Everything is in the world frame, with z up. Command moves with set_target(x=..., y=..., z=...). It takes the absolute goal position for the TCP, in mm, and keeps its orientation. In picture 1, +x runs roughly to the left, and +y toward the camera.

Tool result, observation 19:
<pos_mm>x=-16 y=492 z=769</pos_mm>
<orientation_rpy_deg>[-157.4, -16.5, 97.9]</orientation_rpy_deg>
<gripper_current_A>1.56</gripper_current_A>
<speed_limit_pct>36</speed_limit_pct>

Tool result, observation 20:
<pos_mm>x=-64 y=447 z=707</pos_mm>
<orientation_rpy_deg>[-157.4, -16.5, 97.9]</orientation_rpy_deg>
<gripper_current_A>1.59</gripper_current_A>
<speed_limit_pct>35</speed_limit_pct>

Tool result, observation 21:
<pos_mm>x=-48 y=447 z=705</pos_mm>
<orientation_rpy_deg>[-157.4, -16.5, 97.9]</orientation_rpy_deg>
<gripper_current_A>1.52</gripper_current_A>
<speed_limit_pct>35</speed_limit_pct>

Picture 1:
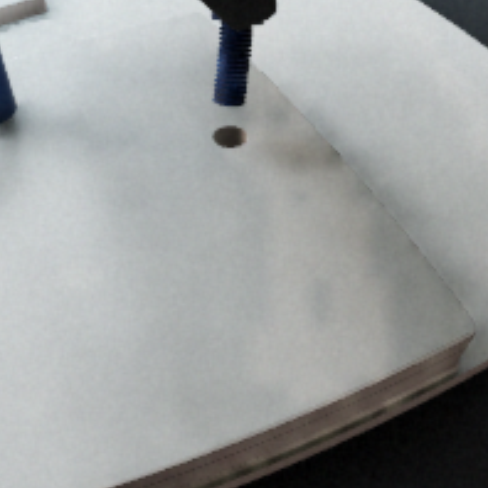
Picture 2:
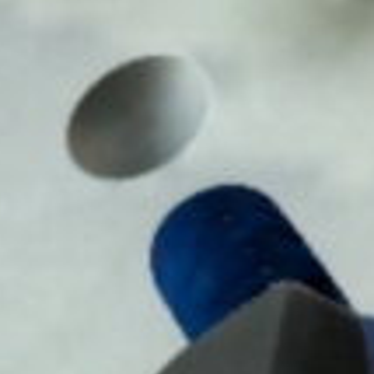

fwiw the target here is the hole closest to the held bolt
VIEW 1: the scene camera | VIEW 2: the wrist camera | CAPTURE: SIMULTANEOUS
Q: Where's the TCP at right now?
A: x=-48 y=447 z=705
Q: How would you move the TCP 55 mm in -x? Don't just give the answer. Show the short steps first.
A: Now at x=-48 y=447 z=705
Move by x=-55 y=0 z=0
x: -48 - 55 = -103
y: 447 + 0 = 447
z: 705 + 0 = 705
Final answer: set_target(x=-103, y=447, z=705)
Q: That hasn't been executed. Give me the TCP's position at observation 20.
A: x=-64 y=447 z=707
